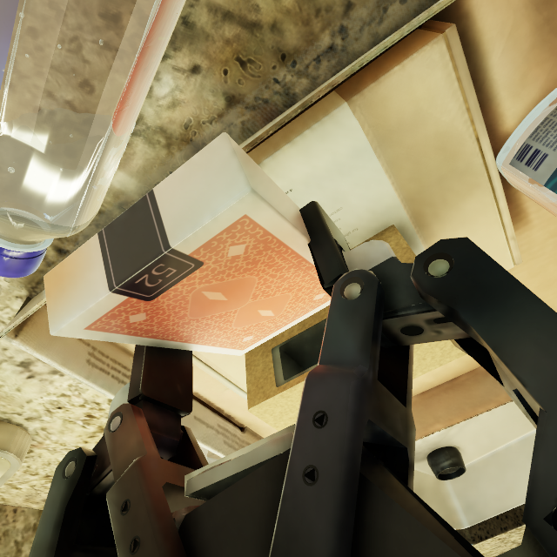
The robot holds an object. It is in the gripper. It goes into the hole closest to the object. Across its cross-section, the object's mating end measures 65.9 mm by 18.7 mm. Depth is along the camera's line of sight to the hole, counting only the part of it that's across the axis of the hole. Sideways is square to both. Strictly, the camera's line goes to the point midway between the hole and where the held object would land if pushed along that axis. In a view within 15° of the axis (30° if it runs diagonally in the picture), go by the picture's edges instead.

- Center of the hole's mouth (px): (337, 333)
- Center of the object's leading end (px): (290, 306)
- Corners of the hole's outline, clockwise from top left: (278, 347), (391, 284), (408, 316), (283, 381)
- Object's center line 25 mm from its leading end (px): (263, 295)
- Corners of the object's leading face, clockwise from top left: (228, 322), (343, 252), (362, 287), (240, 356)
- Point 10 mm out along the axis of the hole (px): (327, 322)
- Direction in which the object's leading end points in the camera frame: [0.45, 0.24, 0.86]
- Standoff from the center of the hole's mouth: 35 mm
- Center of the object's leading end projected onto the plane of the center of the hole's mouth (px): (327, 344)
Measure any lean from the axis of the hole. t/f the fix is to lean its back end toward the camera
false
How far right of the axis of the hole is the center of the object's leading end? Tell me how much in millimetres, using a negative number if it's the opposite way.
-8
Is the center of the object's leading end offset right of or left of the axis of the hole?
Left
